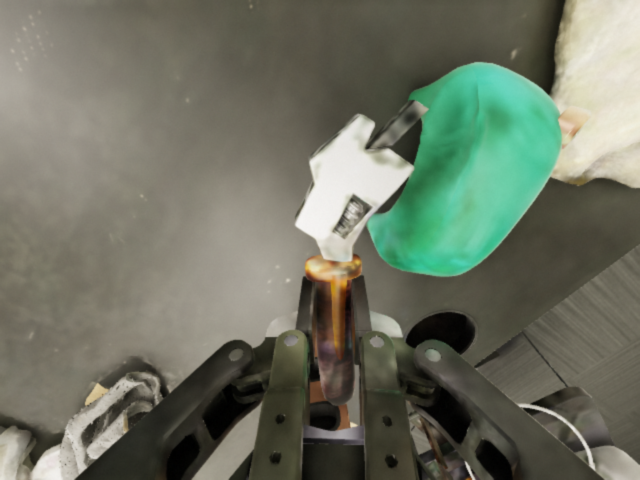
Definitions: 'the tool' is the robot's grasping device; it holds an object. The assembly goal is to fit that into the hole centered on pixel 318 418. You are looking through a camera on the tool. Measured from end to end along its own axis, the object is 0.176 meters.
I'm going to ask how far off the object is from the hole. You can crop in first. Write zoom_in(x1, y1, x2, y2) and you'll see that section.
zoom_in(250, 310, 400, 460)
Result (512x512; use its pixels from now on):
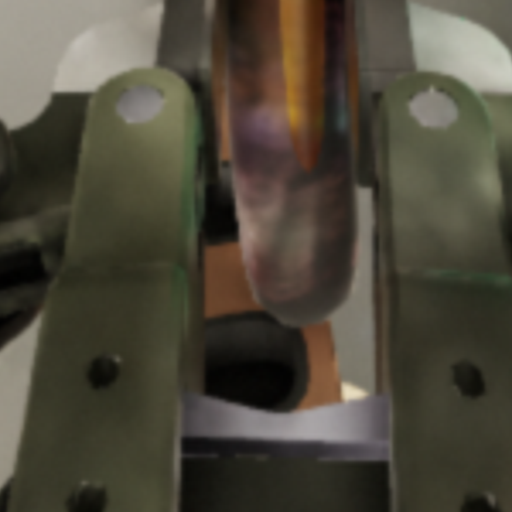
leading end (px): [303, 306]
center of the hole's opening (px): [232, 369]
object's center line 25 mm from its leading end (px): [301, 221]
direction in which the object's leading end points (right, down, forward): [0.05, 0.89, 0.46]
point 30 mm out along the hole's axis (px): [204, 265]
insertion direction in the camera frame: [0.16, 0.89, 0.44]
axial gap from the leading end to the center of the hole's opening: 2 mm
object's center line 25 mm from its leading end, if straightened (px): [286, 220]
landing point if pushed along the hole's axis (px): [305, 314]
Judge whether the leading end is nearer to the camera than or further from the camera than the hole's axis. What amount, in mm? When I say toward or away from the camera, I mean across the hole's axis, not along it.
6 mm further
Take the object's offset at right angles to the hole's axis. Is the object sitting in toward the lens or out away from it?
out
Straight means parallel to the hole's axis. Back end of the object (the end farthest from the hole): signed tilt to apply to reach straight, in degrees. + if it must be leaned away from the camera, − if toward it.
2°
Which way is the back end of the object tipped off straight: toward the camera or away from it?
The back end is tipped toward the camera.
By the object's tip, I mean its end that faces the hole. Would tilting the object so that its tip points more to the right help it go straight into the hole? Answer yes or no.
yes
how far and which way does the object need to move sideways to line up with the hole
16 mm left
